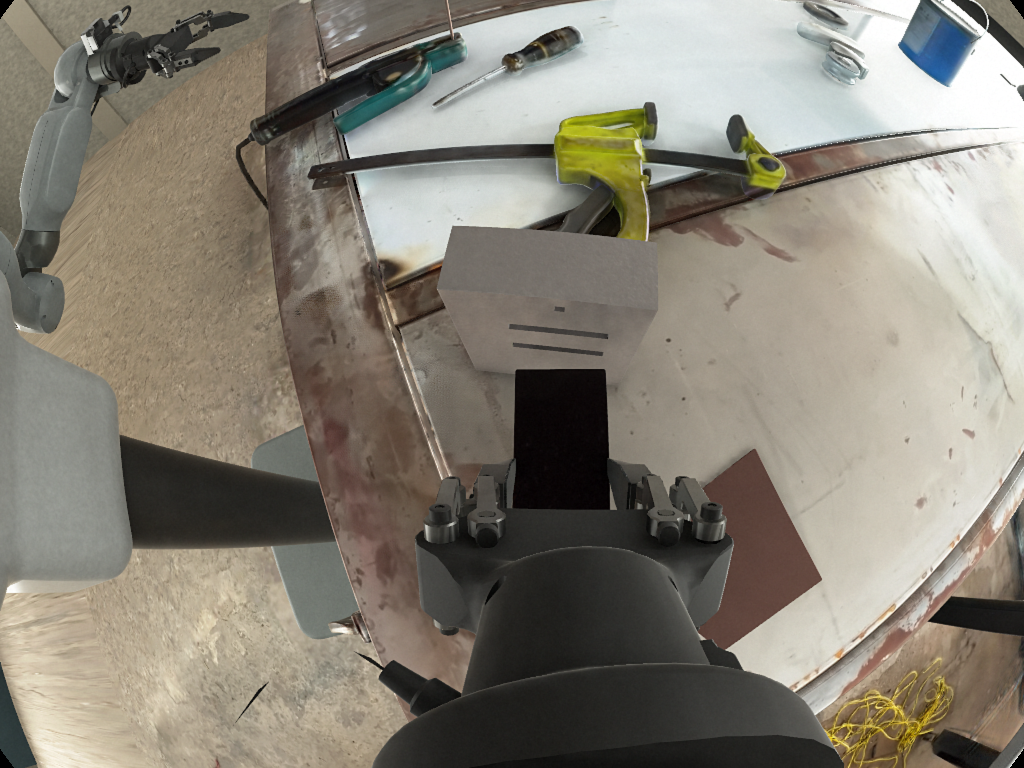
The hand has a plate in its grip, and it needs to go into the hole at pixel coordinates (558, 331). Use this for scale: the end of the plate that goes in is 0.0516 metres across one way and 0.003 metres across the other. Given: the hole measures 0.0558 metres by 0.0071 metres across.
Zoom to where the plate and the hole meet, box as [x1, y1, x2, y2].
[440, 300, 730, 590]
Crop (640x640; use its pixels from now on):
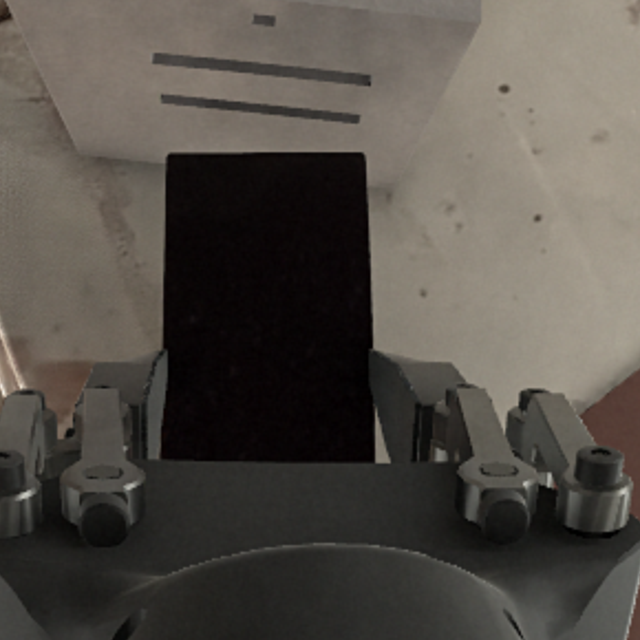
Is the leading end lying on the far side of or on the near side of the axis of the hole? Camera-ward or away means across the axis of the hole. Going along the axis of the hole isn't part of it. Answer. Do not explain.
Far side
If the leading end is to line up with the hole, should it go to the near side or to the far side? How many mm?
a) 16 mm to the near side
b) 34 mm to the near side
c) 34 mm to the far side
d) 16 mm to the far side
a
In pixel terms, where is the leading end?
(266, 153)
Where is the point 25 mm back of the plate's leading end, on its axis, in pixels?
(267, 247)
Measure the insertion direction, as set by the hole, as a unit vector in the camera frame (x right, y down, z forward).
[0.14, -0.95, 0.28]
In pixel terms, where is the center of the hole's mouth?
(261, 69)
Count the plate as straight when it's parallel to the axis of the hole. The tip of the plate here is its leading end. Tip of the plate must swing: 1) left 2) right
2
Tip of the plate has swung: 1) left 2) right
1
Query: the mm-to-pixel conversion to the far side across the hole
1.6
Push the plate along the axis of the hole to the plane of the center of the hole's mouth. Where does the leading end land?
(272, 95)
